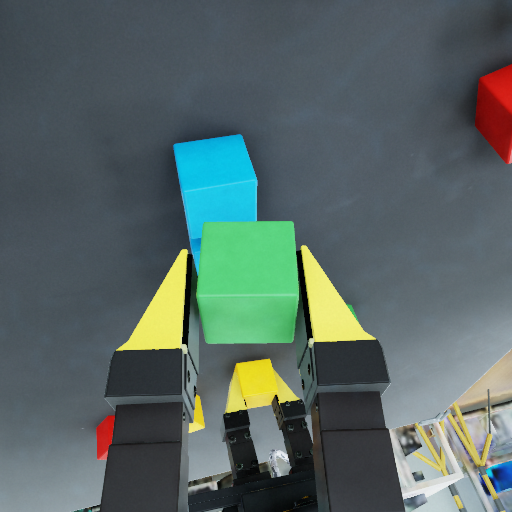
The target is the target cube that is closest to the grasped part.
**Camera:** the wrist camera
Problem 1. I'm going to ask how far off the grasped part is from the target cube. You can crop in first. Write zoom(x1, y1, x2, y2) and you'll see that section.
zoom(120, 10, 400, 290)
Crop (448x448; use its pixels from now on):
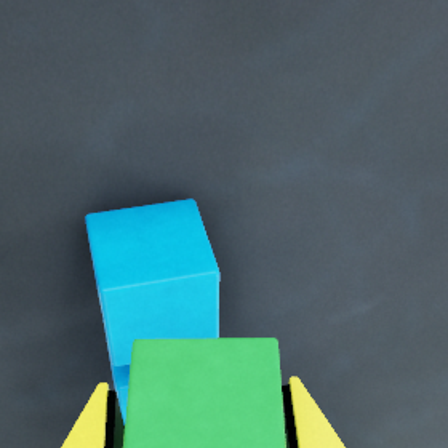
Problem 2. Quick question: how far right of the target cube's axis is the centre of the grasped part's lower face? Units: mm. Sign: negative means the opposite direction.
6.0
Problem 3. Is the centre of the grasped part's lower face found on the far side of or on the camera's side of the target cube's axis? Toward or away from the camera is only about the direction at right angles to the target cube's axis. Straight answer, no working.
camera's side
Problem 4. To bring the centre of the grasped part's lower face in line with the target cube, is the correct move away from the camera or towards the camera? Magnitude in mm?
away, 13.2 mm
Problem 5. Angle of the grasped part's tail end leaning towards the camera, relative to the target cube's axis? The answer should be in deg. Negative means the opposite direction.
3
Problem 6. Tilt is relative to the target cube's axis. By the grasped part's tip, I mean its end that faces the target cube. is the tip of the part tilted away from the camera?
yes
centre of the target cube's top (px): (164, 323)
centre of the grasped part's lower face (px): (206, 381)
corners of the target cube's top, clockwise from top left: (99, 291), (221, 271), (219, 350), (112, 369)
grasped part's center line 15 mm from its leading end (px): (206, 437)
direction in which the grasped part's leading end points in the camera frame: [-0.01, -0.79, 0.61]
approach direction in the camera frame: [-0.23, -0.78, 0.58]
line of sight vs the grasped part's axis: 51°
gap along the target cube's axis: 31.7 mm
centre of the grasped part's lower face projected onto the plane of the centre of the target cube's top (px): (177, 282)
